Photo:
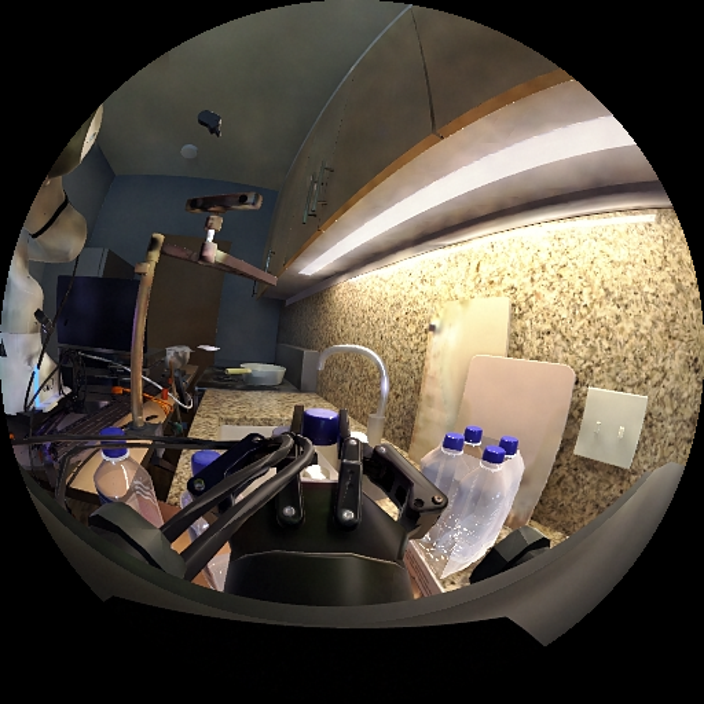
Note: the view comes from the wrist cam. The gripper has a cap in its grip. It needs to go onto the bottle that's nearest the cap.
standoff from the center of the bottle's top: 37 mm
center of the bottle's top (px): (316, 471)
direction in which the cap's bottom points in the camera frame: [-0.11, 0.99, -0.01]
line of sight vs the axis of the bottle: 59°
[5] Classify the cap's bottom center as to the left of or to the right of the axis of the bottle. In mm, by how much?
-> 0 mm
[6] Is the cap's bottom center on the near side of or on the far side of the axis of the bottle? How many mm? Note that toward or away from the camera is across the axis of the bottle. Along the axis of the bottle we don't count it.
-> Can't tell exactly from this view: probably between 19 mm to the near side and 9 mm to the near side. A closer look or another angle would help.
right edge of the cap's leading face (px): (338, 440)
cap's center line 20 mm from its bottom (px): (321, 414)
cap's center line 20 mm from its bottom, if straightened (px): (321, 415)
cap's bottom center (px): (319, 439)
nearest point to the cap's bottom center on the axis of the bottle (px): (319, 433)
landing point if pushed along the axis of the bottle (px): (316, 478)
